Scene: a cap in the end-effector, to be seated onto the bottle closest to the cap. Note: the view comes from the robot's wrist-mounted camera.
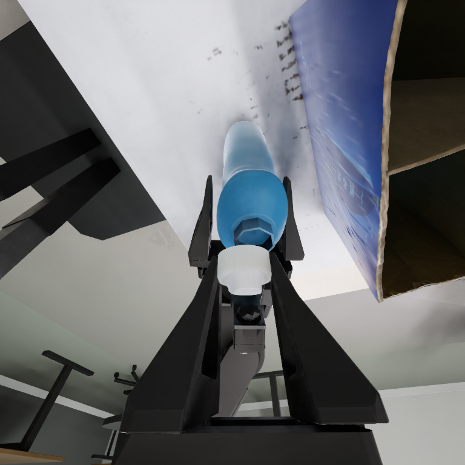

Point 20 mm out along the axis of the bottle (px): [257, 267]
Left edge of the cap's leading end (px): [217, 258]
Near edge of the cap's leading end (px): [241, 244]

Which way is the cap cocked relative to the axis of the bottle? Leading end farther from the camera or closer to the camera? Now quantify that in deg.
Closer, 20.4 degrees
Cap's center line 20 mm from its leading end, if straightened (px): [245, 283]

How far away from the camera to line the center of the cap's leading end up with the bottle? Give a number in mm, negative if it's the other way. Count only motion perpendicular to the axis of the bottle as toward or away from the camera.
-2

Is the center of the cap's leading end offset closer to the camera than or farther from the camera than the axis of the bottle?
Farther
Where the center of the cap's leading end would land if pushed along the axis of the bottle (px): [243, 247]
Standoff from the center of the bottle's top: 9 mm
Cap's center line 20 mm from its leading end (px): [245, 289]
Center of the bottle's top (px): [254, 243]
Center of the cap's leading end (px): [243, 257]
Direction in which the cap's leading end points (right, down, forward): [-0.02, -0.85, 0.52]
